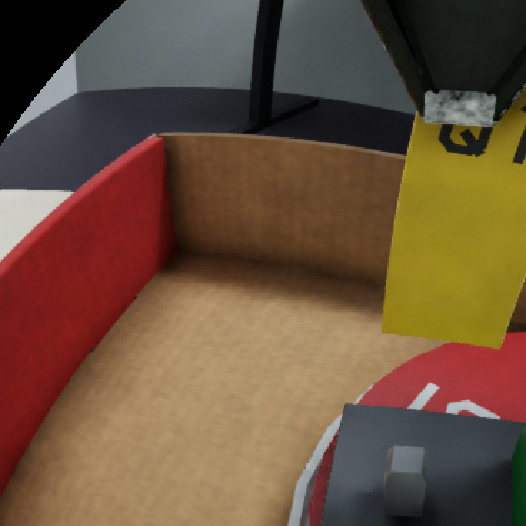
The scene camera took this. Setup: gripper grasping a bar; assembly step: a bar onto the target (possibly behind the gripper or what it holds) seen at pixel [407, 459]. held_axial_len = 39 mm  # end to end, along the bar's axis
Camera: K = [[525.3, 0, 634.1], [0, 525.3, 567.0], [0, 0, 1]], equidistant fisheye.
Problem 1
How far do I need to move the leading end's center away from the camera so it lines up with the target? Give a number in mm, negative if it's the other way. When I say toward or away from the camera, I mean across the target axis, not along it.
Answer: -6.4
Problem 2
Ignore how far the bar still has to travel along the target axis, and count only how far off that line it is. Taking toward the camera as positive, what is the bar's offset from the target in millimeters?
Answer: -6.4 mm
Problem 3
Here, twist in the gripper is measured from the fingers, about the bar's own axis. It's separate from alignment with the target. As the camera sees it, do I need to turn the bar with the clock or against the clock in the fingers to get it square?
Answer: with
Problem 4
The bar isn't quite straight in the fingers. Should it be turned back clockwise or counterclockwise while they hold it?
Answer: It should be turned back clockwise, 2 degrees.
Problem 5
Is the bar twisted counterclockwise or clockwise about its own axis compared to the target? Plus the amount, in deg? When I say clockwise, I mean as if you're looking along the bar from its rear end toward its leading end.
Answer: 0°
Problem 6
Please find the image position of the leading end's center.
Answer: (447, 304)
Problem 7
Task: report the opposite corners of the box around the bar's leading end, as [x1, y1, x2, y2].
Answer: [380, 264, 505, 351]
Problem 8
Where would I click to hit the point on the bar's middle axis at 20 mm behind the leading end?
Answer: (486, 159)
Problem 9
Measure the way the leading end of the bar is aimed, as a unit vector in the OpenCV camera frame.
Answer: [-0.41, 0.38, 0.83]
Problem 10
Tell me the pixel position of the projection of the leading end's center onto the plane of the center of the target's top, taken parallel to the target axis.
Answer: (426, 427)
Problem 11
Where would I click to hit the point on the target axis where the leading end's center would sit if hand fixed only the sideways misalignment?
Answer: (421, 336)
